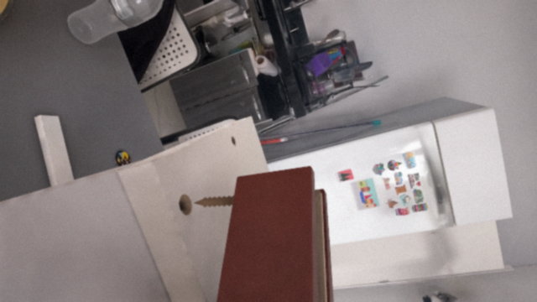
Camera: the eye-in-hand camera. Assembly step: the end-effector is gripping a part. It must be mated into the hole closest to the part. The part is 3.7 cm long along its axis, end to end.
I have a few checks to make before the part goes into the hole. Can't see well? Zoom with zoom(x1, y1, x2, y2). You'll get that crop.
zoom(150, 170, 250, 270)
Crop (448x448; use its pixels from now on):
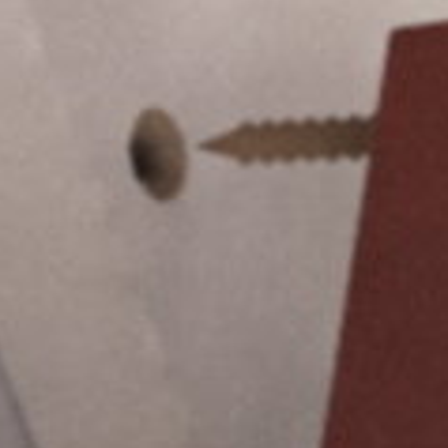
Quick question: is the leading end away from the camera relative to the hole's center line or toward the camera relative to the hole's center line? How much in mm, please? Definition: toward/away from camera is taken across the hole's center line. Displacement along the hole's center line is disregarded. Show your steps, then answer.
Leading end at (193, 146), hole at (159, 154)
Gap along the axis ≈ 5.8 mm
Pushed straight in, it lands at (130, 160)
Its miss has a component of 29.9 px toward the camera
Scale that way ≈ 7.63 px/mm
Offset = 29.9 / 7.63 = 3.9 mm
Answer: 3.9 mm toward
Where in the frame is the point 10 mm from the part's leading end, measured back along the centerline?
(309, 140)
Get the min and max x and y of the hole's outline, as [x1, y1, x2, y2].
[134, 114, 182, 195]
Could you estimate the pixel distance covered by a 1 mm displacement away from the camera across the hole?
7.4
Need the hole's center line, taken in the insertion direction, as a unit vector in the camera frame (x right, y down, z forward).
[-0.92, 0.24, 0.29]
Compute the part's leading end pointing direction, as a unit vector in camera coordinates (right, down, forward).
[-0.94, 0.10, 0.32]
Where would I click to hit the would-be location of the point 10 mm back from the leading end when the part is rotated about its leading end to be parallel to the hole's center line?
(307, 120)
